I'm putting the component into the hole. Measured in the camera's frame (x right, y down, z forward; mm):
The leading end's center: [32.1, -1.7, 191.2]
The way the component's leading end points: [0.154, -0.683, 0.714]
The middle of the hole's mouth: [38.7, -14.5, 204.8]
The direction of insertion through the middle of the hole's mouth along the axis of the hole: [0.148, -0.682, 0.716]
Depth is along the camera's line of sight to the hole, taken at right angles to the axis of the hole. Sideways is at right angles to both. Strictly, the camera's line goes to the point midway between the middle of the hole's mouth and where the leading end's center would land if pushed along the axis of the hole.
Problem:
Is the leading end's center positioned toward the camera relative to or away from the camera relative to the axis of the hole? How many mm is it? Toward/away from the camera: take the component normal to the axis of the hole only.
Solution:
Toward, 0.4 mm
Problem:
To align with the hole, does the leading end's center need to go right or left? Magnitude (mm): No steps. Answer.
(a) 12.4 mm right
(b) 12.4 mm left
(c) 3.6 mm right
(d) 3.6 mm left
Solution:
c
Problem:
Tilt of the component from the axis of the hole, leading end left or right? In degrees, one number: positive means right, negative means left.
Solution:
0
